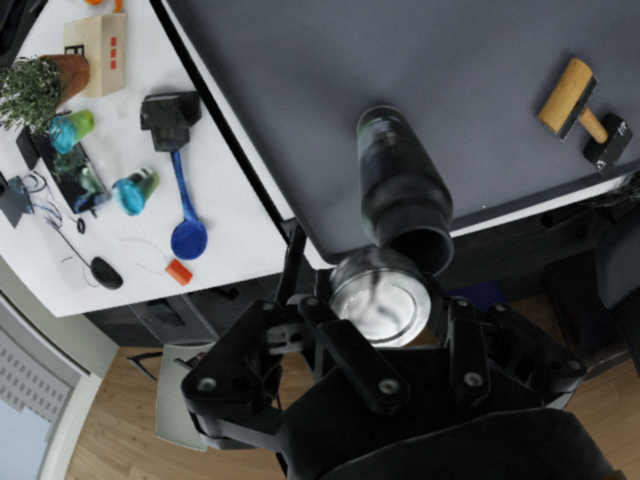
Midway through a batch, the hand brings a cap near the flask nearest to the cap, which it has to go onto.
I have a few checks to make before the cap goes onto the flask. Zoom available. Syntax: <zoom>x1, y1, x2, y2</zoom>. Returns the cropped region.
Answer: <zoom>230, 140, 480, 390</zoom>
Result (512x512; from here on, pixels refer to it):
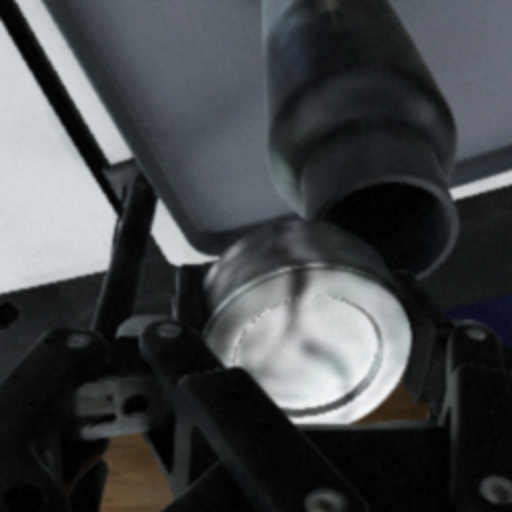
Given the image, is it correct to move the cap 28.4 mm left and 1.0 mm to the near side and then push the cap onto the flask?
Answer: Not yet. That move goes the wrong way. Tilt the cap's tail end 8° left and 15° to the far side, pivoting on its leading end. Move the cap 28.4 mm right and 1.0 mm to the near side. Then guide it straight on.
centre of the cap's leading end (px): (296, 310)
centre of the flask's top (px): (384, 238)
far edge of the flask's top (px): (387, 291)
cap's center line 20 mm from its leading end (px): (307, 353)
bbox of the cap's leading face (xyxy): [196, 219, 391, 385]
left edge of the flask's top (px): (306, 250)
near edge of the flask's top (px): (378, 174)
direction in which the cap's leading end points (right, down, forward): [0.03, -0.39, 0.92]
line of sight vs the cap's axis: 34°
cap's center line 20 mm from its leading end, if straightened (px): (298, 368)
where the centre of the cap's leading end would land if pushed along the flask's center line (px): (293, 254)
